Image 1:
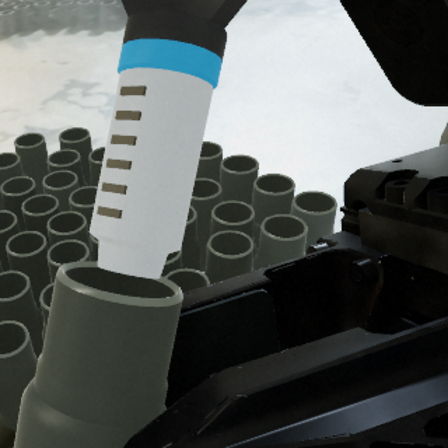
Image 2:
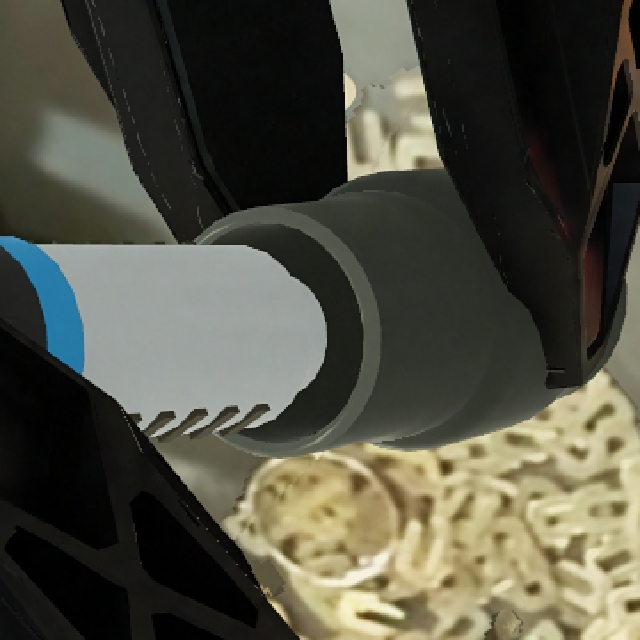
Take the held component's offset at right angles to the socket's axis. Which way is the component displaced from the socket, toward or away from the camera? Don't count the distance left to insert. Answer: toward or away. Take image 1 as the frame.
toward

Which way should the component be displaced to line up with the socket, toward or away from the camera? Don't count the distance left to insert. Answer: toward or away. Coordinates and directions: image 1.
away

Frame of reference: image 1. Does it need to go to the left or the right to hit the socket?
left

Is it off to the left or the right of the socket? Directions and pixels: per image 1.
right

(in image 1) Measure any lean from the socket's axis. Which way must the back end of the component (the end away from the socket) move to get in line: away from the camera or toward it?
Toward it
